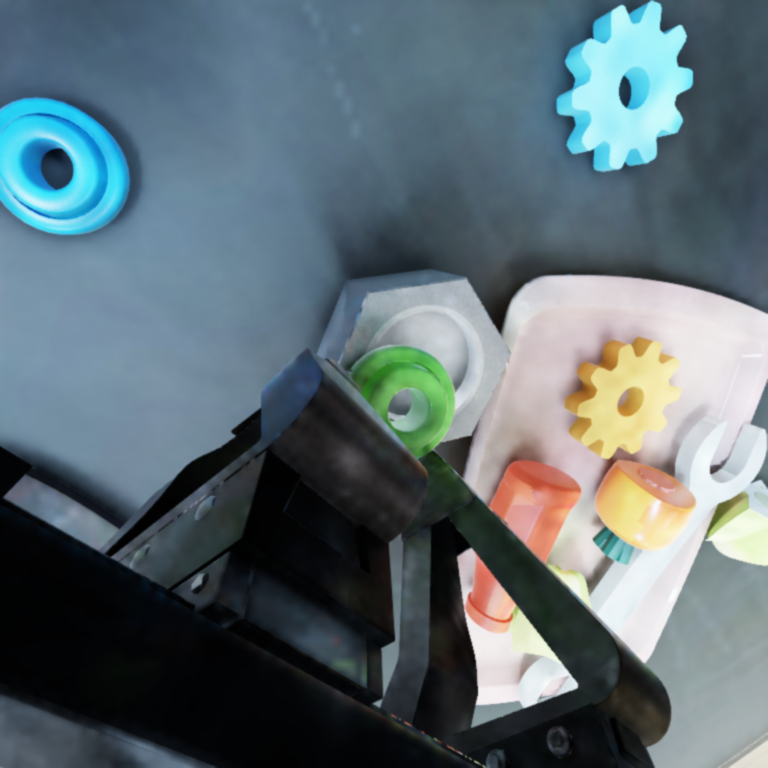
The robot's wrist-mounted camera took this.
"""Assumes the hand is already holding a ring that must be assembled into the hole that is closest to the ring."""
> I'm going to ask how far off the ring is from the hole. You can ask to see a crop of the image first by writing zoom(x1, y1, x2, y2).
zoom(170, 220, 540, 590)
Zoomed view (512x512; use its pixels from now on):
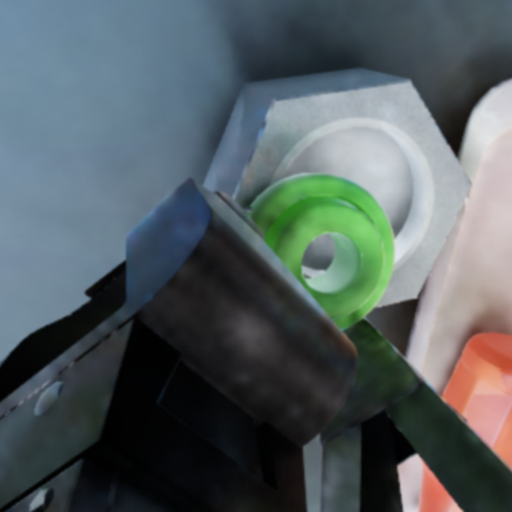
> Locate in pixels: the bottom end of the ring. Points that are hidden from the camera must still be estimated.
(309, 252)
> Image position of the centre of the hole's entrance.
(352, 208)
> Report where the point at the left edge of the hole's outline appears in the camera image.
(271, 215)
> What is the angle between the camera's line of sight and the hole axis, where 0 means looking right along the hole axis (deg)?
27°
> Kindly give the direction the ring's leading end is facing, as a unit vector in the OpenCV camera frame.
[-0.32, -0.14, 0.94]
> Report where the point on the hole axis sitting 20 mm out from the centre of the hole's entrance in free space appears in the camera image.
(387, 235)
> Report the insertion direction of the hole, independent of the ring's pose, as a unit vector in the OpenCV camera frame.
[-0.28, -0.31, 0.91]
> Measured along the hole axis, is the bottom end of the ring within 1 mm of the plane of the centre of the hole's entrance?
No
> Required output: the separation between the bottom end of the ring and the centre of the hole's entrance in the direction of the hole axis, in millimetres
8.6 mm
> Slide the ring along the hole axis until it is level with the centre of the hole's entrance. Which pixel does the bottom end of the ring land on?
(298, 239)
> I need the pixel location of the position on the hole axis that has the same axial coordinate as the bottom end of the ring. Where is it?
(366, 219)
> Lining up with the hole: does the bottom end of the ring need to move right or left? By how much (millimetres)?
Right, 13.2 mm
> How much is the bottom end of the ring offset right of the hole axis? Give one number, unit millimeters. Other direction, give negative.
-13.2
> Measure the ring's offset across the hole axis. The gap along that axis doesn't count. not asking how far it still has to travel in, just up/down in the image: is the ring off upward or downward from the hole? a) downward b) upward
a
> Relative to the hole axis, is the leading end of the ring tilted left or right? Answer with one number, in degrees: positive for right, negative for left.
-3
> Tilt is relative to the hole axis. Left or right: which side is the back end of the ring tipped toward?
Right
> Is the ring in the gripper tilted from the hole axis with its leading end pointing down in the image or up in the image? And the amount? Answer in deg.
Down, 10°
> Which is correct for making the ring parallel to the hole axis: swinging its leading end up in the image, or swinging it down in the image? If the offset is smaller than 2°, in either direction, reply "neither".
Up
